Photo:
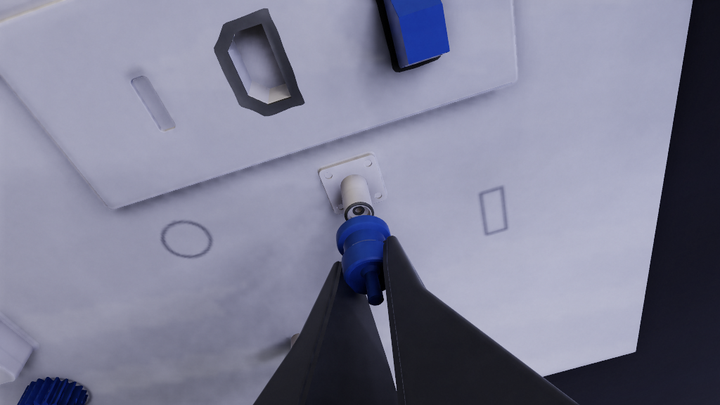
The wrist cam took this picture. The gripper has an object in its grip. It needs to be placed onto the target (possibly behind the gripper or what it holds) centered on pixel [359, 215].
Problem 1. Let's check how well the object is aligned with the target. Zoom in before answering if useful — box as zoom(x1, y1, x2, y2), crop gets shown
zoom(280, 170, 440, 330)
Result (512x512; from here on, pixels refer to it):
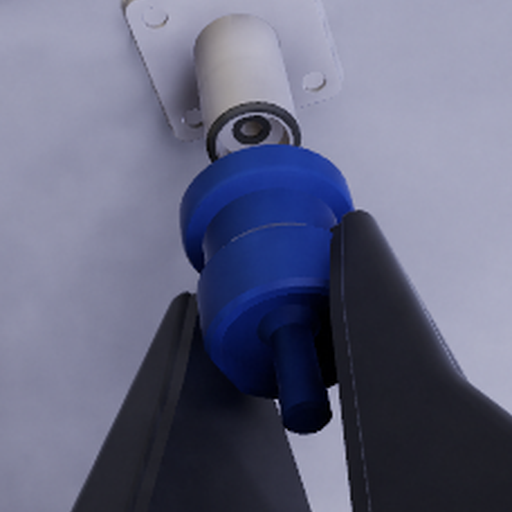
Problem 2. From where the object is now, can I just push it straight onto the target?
No. Swing the object's tail end 3° toward the camera, pivoting on its leading end. Move the object 2 mm away from the camera. Then push it straight on.
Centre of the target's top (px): (254, 144)
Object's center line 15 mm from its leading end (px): (292, 347)
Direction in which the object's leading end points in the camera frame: [-0.13, -0.62, 0.78]
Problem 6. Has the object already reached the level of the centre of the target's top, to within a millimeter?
No
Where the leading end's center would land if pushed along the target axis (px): (249, 128)
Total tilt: 3°
